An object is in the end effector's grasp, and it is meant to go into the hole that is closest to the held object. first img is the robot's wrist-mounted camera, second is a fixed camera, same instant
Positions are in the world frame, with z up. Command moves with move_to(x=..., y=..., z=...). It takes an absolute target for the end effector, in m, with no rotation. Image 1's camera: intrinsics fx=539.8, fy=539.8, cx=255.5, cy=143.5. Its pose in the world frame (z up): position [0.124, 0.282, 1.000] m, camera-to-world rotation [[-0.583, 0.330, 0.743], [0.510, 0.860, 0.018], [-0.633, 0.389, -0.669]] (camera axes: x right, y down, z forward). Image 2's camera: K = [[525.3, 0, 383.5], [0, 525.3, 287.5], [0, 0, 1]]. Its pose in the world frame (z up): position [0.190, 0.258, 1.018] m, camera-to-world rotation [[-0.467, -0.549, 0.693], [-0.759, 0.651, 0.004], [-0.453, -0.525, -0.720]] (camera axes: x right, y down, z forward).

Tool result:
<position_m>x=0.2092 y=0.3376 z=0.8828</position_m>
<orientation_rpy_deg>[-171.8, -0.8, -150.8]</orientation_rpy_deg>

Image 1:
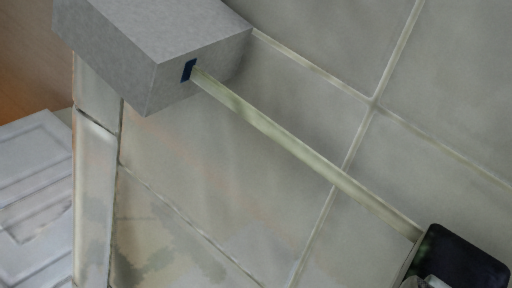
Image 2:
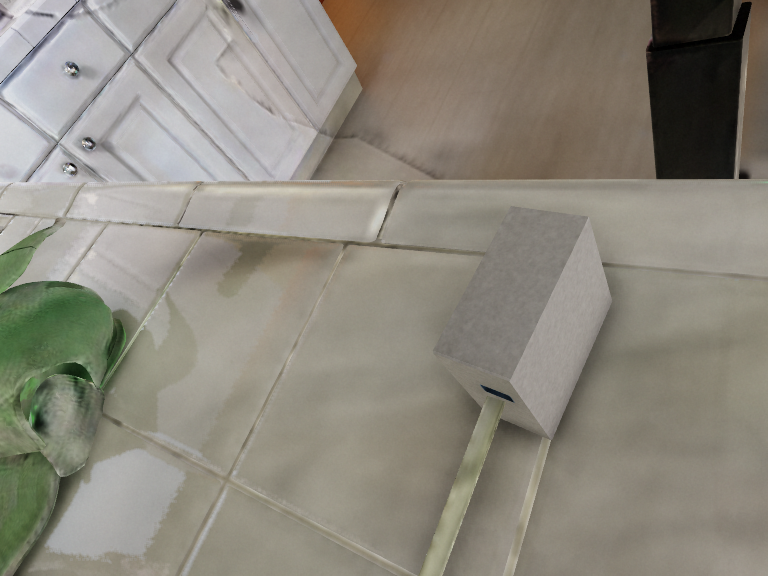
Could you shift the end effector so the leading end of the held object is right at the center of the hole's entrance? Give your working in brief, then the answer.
Now at x=0.2092 y=0.3376 z=0.8828
Move by x=0.0010 y=-0.0011 z=0.0002
x: 0.2092 + 0.0010 = 0.2102
y: 0.3376 - 0.0011 = 0.3365
z: 0.8828 + 0.0002 = 0.8830
So: move_to(x=0.2102, y=0.3365, z=0.8830)

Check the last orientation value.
[-171.8, -0.8, -150.8]
